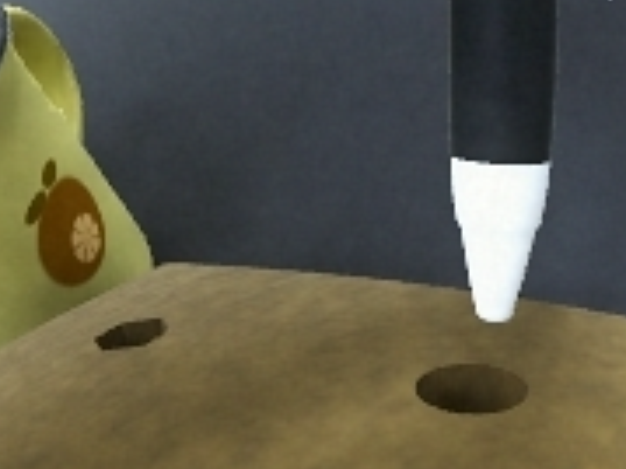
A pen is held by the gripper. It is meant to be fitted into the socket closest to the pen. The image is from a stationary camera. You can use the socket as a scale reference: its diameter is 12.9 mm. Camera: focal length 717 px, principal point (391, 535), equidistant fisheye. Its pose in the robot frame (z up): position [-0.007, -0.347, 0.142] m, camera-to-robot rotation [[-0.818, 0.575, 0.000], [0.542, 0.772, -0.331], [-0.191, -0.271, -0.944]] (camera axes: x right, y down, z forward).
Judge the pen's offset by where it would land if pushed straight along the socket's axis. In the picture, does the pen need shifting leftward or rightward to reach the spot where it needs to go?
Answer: It needs shifting leftward.
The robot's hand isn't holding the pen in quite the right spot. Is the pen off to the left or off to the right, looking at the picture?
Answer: It's off to the right.
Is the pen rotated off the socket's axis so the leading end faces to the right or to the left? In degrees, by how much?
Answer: 1° left
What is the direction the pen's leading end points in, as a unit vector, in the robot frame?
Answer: [0.43, 0.40, -0.81]
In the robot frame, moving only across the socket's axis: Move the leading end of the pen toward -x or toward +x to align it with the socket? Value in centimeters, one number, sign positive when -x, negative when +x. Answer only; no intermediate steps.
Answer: -0.34
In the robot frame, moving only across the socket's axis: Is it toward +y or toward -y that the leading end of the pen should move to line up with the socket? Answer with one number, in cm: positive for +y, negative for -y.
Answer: +0.09
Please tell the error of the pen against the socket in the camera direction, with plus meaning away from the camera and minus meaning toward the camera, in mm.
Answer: +3.4 mm
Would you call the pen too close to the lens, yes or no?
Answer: No
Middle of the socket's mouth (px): (471, 387)
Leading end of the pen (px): (494, 316)
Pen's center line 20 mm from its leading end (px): (501, 141)
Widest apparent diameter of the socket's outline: 114 px
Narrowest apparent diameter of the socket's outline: 50 px
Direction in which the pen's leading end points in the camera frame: [0.02, 0.78, 0.63]
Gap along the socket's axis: 0.74 cm
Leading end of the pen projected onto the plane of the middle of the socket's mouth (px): (492, 375)
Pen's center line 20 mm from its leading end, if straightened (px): (497, 140)
